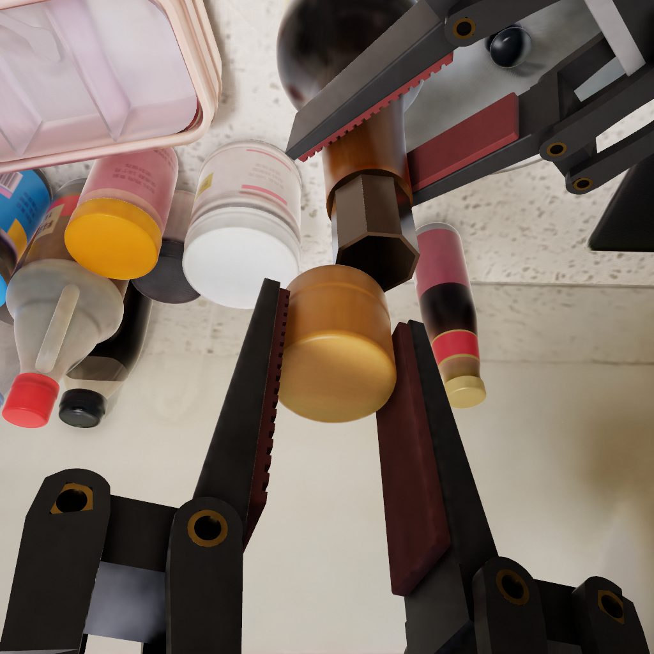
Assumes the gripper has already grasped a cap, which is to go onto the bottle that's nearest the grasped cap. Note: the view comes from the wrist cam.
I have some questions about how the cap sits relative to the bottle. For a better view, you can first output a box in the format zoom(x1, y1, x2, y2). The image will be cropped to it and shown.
zoom(170, 120, 460, 410)
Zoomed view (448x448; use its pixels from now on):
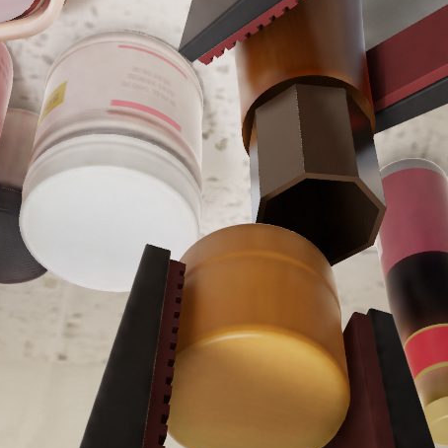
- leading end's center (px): (253, 292)
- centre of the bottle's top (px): (318, 223)
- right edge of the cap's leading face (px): (336, 287)
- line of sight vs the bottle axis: 45°
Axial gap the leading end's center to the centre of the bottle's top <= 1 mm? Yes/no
no
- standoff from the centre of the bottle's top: 0.0162 m
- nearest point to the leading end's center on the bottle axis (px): (324, 281)
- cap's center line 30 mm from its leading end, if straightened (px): (258, 421)
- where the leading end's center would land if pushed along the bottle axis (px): (251, 233)
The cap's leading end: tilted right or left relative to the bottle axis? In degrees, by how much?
right, 1°
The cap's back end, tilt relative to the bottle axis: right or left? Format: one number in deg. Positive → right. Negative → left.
-1
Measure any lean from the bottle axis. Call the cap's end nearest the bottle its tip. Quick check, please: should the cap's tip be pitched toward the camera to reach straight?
Yes
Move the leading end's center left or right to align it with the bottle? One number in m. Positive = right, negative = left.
0.0142
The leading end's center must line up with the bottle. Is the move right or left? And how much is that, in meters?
right, 0.0142 m
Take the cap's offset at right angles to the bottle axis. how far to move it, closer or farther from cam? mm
closer, 1.6 mm
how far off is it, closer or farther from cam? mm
farther, 1.6 mm
